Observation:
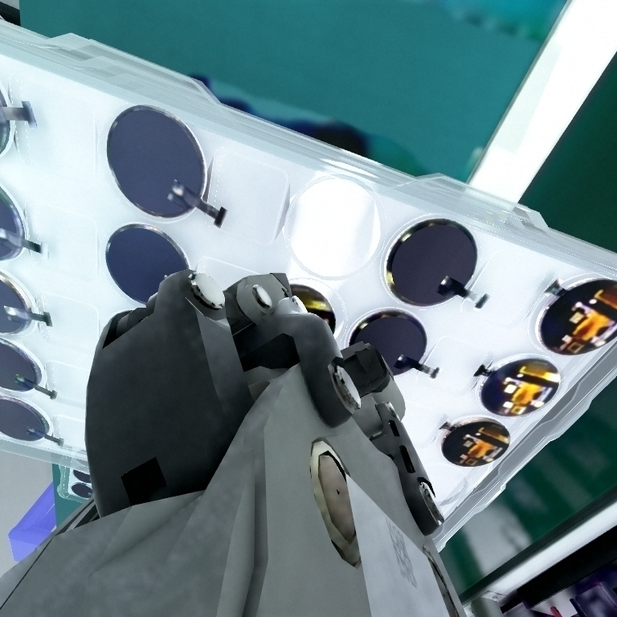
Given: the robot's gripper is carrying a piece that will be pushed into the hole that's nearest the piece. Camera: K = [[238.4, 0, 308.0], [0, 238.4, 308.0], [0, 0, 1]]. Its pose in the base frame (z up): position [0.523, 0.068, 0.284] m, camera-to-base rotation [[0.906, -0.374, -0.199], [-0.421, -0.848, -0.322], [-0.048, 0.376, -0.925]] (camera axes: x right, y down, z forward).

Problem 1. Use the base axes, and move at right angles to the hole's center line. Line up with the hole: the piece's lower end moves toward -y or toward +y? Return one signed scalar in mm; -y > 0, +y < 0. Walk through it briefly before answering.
Move to the right ≈ 4.9 mm, along [0.81, -0.59, 0.00]
Move away from the viewer ≈ 0.1 mm, along [-0.59, -0.81, 0.00]
y: 4.9 × -0.59 + 0.1 × -0.81 = -3.0 mm
Final answer: 3.0
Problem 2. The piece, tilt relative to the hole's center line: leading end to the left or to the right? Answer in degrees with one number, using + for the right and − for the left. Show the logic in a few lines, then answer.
Leading end at [293, 322]
10 mm back along its center line: [293, 330]
If it were straight, that would be at [291, 330]
The difference has a component of 1.1 px to the right
At about 1.96 px/mm, that's 1.1 / 1.96 = 0.6 mm
Its back end leans asin(0.6 / 10) = 3° that way, so its leading end points to the left
Final answer: -3
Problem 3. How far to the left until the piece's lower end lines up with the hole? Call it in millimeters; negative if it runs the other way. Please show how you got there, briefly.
Leading end at [293, 322], hole at [303, 320]
Gap along the axis ≈ 5.7 mm
Pushed straight in, it lands at [294, 318]
Its miss has a component of 8.6 px to the left
Scale that way ≈ 1.74 px/mm
Offset = 8.6 / 1.74 = 4.9 mm
Final answer: -4.9
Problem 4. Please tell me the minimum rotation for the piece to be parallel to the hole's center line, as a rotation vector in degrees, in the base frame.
[-1, -3, 0]
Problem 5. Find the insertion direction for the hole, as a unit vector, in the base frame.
[0.00, 0.00, -1.00]
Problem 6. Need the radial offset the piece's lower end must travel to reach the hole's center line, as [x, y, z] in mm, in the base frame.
[3.9, -3.0, 0.0]
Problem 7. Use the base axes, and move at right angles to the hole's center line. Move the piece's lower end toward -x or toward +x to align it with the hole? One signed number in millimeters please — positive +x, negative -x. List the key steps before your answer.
Move to the right ≈ 4.9 mm, along [0.81, -0.59, 0.00]
Move away from the viewer ≈ 0.1 mm, along [-0.59, -0.81, 0.00]
x: 4.9 × 0.81 + 0.1 × -0.59 = 3.9 mm
Final answer: 3.9
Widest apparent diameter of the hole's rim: 85 px
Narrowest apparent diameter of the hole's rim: 77 px
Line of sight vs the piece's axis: 25 deg
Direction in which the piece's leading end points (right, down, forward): [-0.01, -0.37, 0.93]
